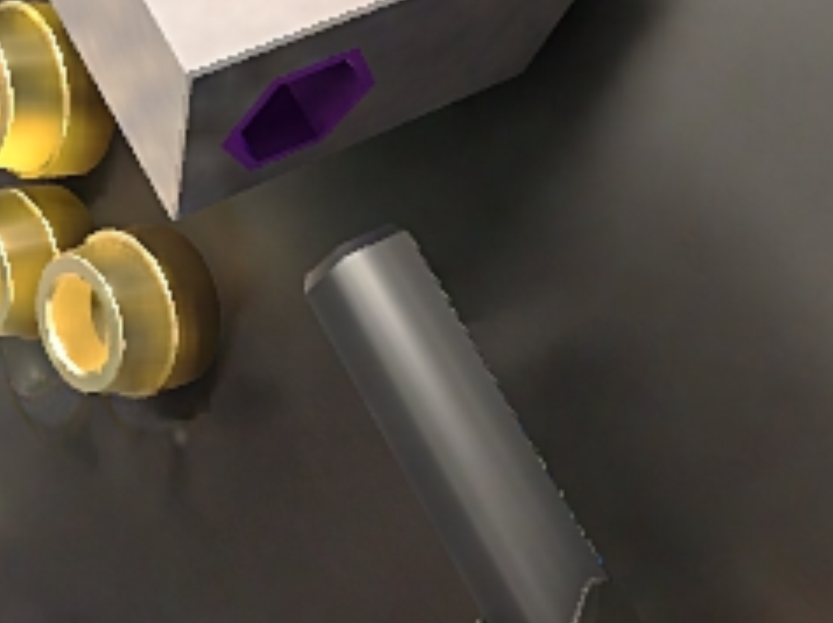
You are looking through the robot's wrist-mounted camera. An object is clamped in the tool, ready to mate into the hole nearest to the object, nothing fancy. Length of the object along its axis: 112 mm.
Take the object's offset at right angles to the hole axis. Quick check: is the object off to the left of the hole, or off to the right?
It's off to the left.

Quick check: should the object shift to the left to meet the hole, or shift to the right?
It should shift to the right.

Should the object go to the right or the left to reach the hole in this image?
The right
